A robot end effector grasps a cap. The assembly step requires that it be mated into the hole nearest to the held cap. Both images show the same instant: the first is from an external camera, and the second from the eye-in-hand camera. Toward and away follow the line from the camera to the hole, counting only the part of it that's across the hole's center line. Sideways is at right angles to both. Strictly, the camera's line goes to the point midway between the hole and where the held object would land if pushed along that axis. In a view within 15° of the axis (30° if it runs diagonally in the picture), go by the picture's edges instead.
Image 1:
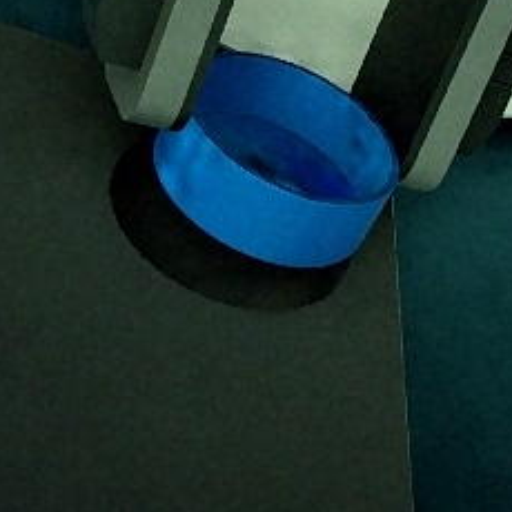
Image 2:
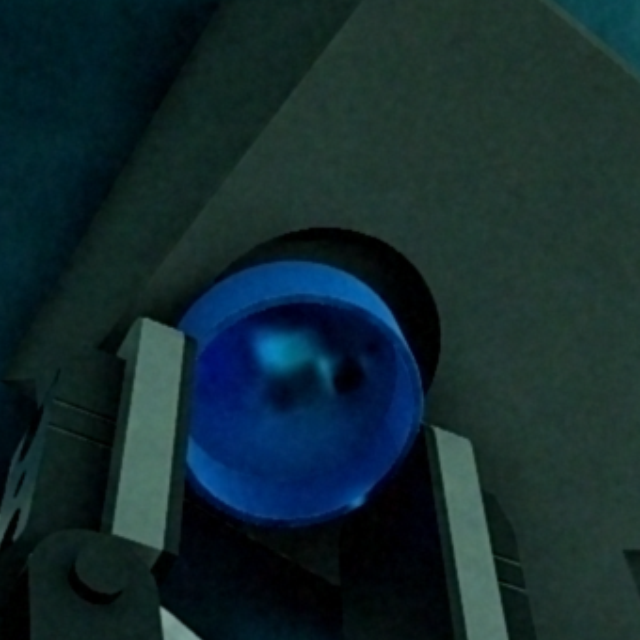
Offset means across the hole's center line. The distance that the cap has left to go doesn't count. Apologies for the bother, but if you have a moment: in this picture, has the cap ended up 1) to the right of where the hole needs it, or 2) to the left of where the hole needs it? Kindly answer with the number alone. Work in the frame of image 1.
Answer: 1
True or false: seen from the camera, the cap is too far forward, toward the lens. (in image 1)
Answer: False
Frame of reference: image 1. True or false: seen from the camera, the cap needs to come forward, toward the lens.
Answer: True
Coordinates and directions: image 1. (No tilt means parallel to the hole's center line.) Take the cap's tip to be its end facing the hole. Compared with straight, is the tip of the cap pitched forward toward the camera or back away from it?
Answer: The tip is pitched forward toward the camera.
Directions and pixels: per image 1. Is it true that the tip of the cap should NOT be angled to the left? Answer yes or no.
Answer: yes
